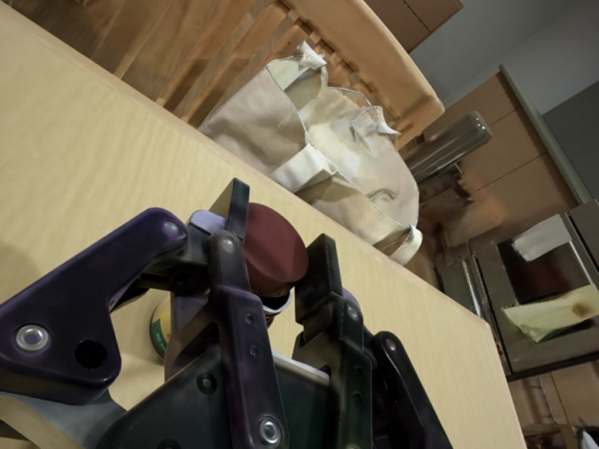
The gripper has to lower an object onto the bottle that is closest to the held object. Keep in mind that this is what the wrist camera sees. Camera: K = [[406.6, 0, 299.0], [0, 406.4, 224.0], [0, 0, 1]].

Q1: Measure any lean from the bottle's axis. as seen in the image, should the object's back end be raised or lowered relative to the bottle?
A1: it should be lowered.
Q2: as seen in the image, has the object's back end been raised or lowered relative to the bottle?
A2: it's been raised.
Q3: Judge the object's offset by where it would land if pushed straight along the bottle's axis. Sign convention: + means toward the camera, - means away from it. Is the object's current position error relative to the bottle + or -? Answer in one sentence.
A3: The error is +.
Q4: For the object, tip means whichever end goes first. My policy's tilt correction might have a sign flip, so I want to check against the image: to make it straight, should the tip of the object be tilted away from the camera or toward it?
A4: The tip should be tilted away from the camera.
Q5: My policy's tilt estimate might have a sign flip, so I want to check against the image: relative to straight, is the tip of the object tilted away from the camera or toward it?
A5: The tip is tilted toward the camera.
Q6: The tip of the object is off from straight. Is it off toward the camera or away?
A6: toward
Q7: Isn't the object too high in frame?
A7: Yes
